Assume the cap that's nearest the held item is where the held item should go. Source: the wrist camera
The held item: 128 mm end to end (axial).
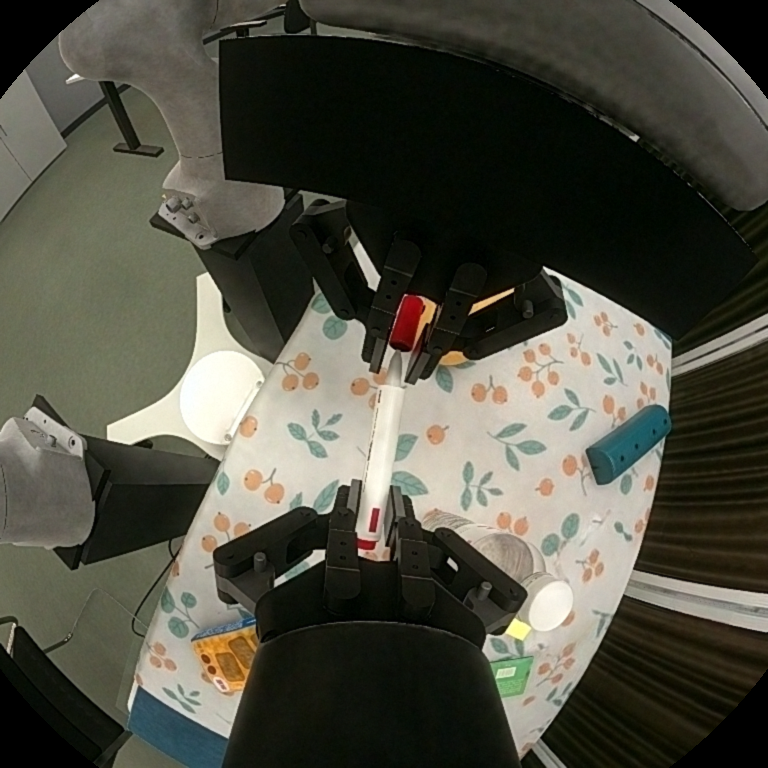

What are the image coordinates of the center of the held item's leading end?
(398, 350)
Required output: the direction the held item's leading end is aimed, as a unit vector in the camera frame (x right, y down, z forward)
[0.16, -0.96, 0.22]
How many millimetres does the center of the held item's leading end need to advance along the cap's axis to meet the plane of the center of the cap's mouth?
3 mm
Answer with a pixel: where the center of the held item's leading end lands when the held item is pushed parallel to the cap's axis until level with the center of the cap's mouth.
(399, 346)
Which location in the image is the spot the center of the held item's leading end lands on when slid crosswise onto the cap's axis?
(399, 350)
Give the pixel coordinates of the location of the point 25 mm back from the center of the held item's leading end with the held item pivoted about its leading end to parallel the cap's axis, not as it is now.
(388, 385)
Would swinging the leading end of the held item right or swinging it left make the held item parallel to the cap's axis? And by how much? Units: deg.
6.4 deg right
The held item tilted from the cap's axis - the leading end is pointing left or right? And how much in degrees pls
6.4 deg left
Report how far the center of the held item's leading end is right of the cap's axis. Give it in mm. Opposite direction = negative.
-1
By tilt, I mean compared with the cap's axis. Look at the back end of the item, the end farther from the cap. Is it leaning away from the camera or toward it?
Away
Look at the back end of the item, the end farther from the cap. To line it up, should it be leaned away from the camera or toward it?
Toward it
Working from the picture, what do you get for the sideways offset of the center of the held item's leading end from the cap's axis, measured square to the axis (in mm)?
1
